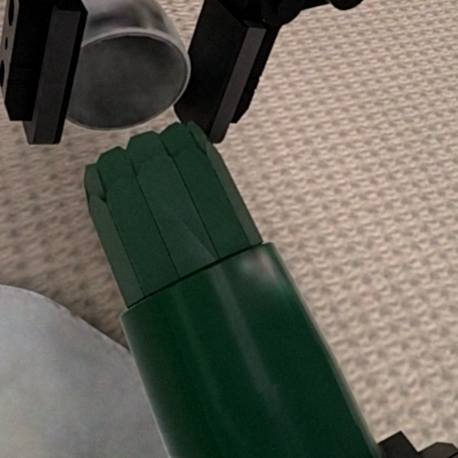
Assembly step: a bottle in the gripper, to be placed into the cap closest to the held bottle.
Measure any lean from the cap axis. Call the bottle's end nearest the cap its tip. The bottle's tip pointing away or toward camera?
toward
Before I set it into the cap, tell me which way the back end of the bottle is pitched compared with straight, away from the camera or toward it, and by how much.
Away from the camera by 21°
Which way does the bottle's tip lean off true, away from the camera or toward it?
Toward
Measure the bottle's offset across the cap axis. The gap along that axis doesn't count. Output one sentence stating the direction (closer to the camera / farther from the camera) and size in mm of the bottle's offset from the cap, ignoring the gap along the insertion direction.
The bottle is 3 mm closer to the camera.
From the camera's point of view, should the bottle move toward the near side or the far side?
Toward the far side.
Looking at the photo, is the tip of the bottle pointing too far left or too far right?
It's pointing too far left.
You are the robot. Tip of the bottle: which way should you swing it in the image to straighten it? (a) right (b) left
a
